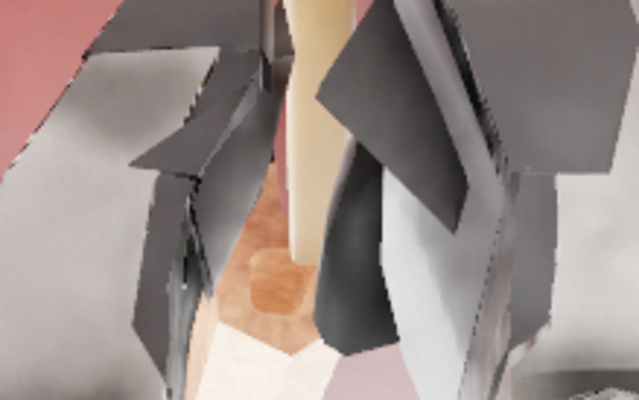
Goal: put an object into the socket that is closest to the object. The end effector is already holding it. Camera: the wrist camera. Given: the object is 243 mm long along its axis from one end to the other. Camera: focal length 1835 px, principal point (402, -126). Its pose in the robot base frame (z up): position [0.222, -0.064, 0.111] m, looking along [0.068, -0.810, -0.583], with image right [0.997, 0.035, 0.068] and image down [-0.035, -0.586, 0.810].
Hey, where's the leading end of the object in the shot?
(317, 242)
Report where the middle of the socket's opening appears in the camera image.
(284, 281)
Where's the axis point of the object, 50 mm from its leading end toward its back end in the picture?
(319, 67)
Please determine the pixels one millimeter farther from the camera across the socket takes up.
7.9
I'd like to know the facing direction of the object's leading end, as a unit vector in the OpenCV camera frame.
[-0.04, 0.51, 0.86]
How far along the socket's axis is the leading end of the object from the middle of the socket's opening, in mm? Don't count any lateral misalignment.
3.0 mm
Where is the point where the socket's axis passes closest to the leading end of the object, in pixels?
(287, 270)
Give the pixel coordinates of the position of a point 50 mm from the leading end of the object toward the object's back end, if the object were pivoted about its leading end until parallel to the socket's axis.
(395, 23)
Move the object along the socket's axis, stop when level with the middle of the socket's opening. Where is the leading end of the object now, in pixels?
(313, 252)
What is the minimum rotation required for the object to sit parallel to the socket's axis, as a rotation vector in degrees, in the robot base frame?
[-5, 1, -9]
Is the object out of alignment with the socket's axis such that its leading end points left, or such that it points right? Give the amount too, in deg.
right, 6 deg
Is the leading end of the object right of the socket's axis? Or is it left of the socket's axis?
right
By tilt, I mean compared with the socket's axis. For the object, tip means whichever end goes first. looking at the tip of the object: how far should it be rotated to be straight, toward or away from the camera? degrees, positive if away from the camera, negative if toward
-8°
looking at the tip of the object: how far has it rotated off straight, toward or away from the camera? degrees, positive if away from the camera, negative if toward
+8°
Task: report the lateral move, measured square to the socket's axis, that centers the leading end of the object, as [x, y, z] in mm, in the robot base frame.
[-3.7, 0.6, 3.7]
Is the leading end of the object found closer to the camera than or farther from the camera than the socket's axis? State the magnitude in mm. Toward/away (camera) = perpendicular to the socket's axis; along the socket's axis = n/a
farther, 4.7 mm
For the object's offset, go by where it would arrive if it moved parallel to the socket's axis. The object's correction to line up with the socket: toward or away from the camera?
Toward
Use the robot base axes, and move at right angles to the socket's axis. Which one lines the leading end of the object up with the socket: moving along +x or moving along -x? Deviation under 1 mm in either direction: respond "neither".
-x
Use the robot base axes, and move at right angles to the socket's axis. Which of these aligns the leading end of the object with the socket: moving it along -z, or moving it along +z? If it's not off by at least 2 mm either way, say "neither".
+z
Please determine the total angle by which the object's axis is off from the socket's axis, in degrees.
10 deg
